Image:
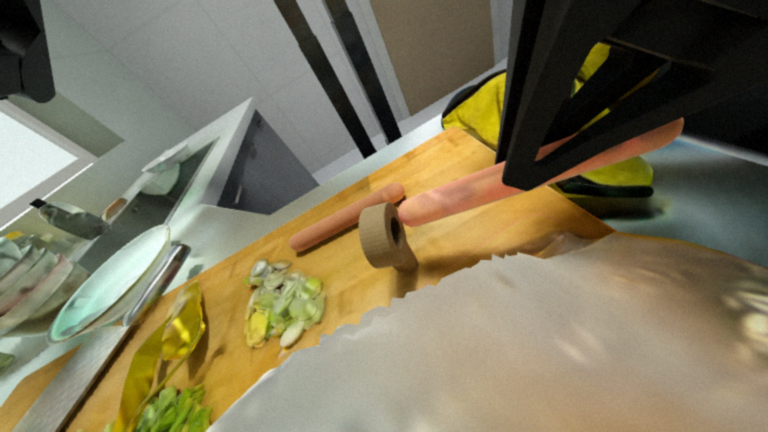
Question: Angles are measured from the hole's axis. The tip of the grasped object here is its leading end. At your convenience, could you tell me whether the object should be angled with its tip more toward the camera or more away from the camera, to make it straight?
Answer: Toward

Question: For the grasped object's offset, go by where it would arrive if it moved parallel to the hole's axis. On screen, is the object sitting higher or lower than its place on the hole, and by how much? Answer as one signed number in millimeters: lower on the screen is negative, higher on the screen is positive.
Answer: +9.1 mm

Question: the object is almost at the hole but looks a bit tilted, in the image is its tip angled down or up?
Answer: its tip is angled down.

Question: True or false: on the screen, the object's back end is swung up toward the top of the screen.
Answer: True

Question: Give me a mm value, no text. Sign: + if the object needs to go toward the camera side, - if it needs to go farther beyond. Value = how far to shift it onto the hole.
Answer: 7.5

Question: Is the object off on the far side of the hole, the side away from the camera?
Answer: Yes
